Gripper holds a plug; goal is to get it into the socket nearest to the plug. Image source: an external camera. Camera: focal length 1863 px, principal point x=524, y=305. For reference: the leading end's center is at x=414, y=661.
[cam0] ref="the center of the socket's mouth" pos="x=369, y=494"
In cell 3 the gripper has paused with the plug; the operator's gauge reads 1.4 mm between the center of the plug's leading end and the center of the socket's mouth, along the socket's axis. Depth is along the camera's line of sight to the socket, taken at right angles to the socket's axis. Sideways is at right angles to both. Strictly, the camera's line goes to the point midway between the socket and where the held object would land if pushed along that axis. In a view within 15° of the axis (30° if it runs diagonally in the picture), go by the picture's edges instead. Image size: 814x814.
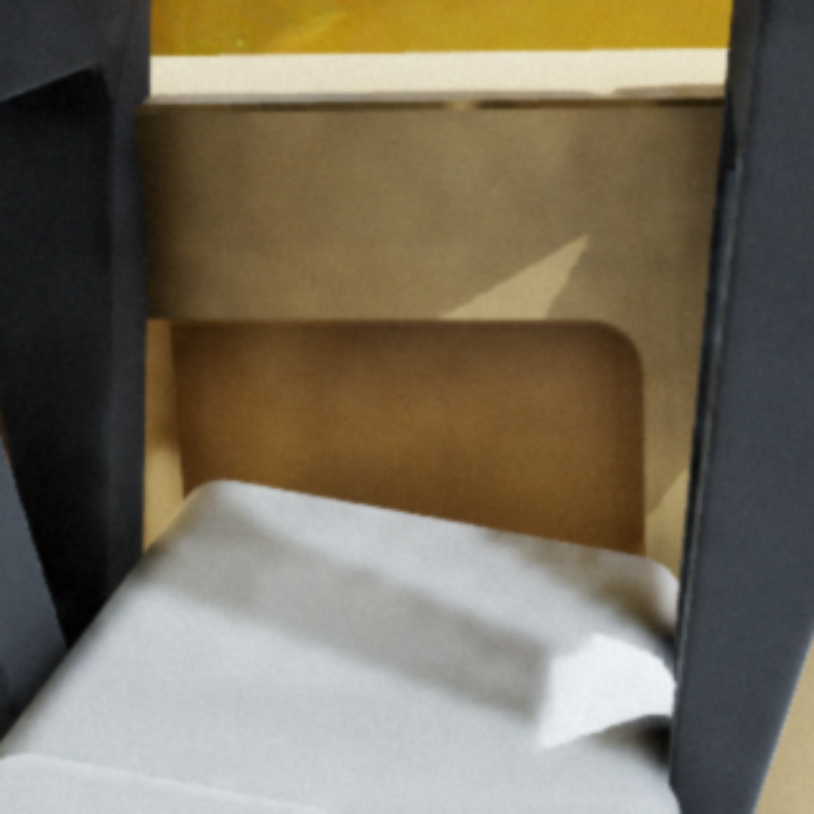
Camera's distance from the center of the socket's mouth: 16.1 cm
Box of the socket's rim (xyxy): [85, 319, 646, 665]

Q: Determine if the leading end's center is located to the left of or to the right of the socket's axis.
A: Right

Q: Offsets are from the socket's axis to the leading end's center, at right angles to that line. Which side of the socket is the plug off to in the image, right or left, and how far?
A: Right, 9.0 mm

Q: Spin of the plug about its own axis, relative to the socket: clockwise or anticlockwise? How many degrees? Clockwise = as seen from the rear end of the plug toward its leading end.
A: Clockwise, 11 degrees

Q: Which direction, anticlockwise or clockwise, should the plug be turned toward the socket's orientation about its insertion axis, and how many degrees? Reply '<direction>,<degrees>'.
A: anticlockwise,11
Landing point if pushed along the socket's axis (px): x=416, y=654
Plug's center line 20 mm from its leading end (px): x=376, y=774

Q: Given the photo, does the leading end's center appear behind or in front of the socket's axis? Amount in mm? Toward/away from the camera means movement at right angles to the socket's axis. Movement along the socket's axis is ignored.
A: Behind, 12.5 mm

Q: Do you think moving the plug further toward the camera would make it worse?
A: No
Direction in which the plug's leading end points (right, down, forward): [0.09, -0.25, 0.96]
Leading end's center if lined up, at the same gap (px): x=366, y=500
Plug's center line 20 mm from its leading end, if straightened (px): x=375, y=779
